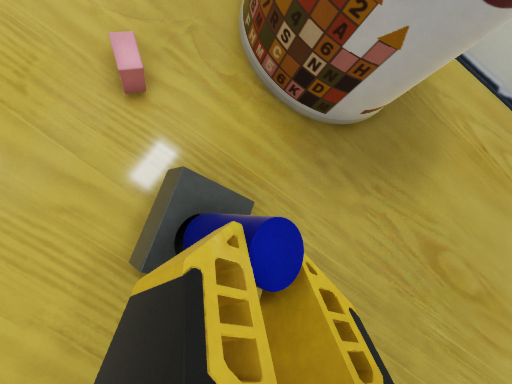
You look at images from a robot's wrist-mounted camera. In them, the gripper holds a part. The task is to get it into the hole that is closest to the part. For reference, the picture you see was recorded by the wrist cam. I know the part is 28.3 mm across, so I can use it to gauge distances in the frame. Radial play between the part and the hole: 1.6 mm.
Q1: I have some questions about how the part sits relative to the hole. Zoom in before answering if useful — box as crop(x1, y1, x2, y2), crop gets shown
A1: crop(120, 140, 300, 320)
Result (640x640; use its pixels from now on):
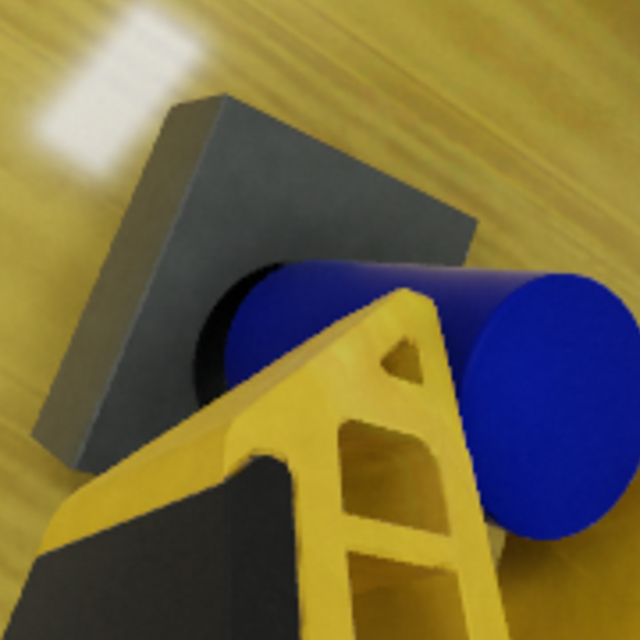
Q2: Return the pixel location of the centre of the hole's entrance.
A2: (291, 361)
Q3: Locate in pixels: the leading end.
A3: (310, 352)
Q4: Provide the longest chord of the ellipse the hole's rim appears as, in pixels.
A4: 206 px
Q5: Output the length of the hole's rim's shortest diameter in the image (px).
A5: 179 px
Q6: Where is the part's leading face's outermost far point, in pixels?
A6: (384, 373)
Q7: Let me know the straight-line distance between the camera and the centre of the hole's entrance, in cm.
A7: 16.0 cm
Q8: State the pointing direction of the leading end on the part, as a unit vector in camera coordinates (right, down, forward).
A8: [-0.61, 0.04, 0.79]
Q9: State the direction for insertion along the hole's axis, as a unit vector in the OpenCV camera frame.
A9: [-0.60, 0.01, 0.80]
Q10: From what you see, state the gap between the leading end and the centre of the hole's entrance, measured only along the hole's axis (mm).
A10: 4.9 mm
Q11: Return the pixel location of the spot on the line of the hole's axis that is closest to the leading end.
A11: (305, 365)
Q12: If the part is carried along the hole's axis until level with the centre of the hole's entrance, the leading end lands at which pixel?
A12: (296, 348)
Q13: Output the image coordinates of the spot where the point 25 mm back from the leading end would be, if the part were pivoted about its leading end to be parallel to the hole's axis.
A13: (396, 375)
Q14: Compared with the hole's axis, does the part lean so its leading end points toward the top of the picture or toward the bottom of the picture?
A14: down
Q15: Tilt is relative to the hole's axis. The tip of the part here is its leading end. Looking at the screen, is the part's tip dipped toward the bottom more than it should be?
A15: Yes
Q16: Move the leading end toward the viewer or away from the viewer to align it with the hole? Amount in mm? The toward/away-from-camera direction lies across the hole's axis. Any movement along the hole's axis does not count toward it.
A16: toward, 0.1 mm
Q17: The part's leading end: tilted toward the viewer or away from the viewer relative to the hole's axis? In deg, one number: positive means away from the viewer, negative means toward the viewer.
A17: -0.6
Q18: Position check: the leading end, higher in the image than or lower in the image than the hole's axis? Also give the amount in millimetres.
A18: higher, 2.1 mm
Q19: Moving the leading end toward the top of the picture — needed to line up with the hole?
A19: no
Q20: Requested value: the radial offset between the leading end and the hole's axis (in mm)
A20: 2.1 mm
